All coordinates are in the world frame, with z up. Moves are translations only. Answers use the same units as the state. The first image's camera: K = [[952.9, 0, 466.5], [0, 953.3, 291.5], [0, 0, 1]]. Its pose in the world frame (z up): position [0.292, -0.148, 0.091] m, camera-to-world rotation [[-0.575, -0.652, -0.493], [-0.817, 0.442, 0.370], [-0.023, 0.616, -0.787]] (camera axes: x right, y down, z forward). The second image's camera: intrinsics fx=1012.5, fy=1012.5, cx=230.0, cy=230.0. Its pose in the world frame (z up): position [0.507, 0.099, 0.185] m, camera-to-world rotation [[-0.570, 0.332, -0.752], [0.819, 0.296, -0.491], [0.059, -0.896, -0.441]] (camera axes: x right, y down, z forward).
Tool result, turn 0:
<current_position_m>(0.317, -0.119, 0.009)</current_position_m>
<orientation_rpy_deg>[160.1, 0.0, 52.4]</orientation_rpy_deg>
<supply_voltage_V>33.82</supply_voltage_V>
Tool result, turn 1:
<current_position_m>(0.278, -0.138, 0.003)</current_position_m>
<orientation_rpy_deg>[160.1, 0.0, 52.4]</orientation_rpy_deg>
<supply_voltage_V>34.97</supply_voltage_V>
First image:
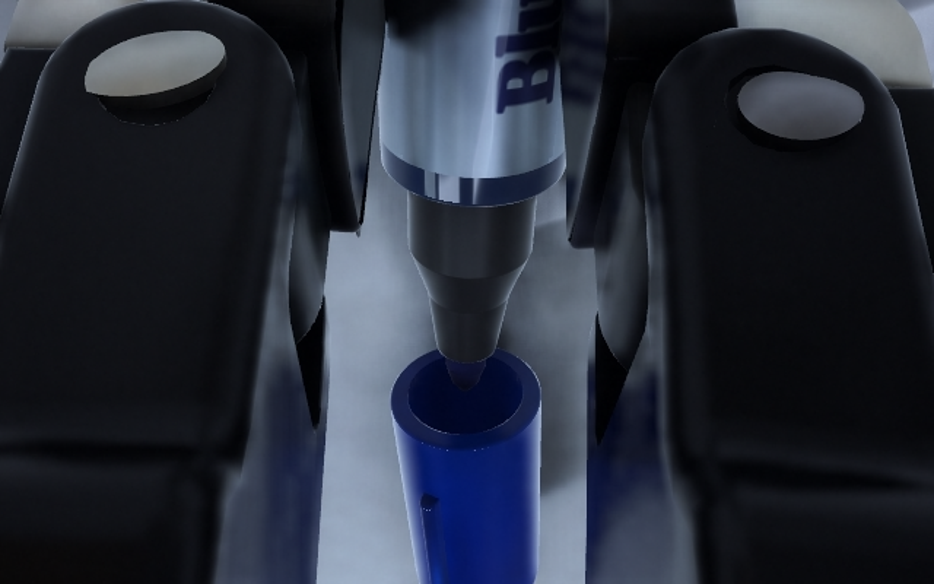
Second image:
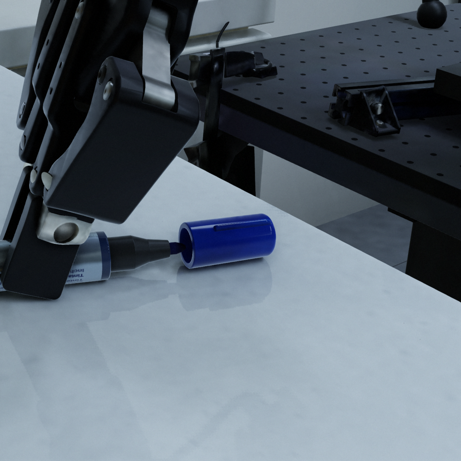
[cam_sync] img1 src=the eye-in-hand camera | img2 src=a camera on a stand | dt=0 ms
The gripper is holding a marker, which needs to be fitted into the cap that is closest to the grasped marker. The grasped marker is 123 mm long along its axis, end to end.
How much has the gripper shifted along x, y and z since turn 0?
(-0.039, -0.019, -0.006)

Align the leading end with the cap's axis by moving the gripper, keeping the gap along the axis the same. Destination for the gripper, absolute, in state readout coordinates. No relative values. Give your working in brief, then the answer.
Now at (0.278, -0.138, 0.003)
Move by (0.000, 0.000, 0.001)
x: 0.278 + 0.000 = 0.278
y: -0.138 + 0.000 = -0.138
z: 0.003 + 0.001 = 0.004
Final answer: (0.278, -0.138, 0.004)
